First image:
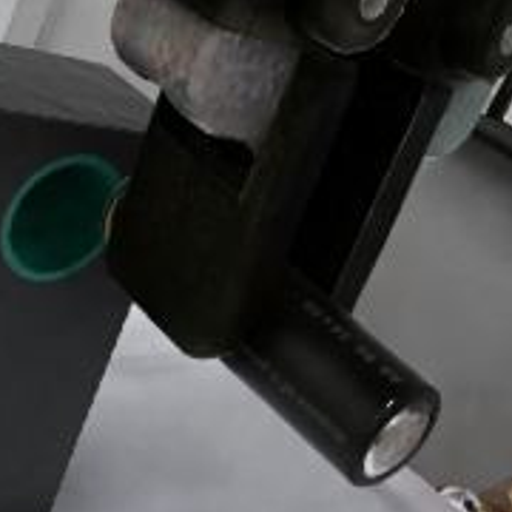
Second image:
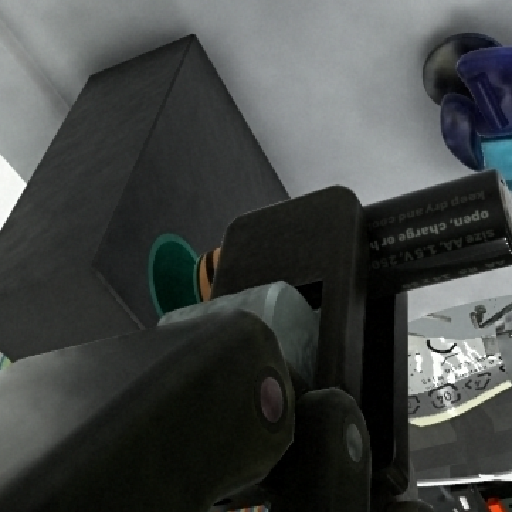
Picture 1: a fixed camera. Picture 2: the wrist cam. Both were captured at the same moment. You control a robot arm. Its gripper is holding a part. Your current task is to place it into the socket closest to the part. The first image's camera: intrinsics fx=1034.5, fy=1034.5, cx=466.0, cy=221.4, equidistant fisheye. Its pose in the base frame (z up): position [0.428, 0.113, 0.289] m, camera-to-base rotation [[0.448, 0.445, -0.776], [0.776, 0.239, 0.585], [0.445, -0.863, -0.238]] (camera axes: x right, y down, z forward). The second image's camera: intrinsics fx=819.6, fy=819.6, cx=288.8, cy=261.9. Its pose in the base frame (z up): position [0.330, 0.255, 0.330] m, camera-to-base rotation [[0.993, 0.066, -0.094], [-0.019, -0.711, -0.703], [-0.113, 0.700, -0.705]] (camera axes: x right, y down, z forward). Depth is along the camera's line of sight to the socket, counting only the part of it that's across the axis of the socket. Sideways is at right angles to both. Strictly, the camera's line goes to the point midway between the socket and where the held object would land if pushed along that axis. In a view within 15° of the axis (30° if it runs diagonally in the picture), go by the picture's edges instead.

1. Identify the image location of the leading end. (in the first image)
[138, 203]
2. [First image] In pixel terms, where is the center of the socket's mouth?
[63, 219]
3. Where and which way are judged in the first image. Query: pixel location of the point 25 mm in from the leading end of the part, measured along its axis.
[251, 309]
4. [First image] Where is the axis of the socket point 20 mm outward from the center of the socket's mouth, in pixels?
[142, 298]
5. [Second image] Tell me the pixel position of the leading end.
[207, 296]
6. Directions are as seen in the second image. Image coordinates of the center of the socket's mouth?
[181, 288]
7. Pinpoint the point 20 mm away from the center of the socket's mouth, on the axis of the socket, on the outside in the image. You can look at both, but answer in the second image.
[280, 261]
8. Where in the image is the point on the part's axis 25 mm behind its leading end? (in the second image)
[346, 258]
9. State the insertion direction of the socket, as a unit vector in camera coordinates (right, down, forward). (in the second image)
[-0.89, 0.24, 0.38]
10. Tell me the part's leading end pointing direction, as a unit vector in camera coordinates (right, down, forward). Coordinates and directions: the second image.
[-0.90, 0.25, 0.37]
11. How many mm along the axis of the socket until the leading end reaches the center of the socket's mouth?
9.2 mm
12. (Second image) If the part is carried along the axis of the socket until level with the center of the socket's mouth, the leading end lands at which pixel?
[161, 308]
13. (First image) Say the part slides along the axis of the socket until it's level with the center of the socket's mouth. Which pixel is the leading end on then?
[102, 171]
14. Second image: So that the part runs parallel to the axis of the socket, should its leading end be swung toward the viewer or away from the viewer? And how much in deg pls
1° away
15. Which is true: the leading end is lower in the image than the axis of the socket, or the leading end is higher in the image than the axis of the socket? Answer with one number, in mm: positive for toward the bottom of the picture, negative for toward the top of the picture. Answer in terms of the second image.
2.5
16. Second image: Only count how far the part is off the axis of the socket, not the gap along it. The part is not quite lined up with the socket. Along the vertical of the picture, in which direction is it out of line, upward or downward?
Downward
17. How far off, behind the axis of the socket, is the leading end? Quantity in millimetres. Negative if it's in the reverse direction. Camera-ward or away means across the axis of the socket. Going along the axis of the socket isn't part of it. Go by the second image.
-8.3
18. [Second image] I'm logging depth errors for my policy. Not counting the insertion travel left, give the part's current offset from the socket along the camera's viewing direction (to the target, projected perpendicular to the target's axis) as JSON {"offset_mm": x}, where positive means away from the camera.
{"offset_mm": -8.3}
